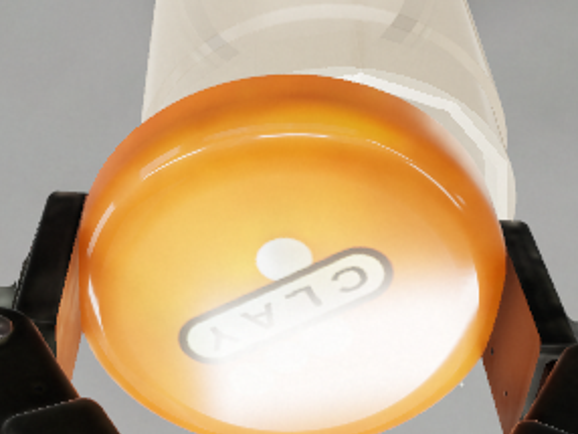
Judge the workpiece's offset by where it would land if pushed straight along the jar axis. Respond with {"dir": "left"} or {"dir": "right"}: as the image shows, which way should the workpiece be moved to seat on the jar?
{"dir": "right"}

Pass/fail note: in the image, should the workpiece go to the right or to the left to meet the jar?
To the right

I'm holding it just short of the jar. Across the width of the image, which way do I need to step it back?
To the right.

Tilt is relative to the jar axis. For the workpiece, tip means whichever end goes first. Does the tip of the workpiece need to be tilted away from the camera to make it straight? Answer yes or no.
no

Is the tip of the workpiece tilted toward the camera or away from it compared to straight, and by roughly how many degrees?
Away from the camera, 8°

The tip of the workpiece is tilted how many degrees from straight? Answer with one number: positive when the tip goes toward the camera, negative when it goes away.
-8°
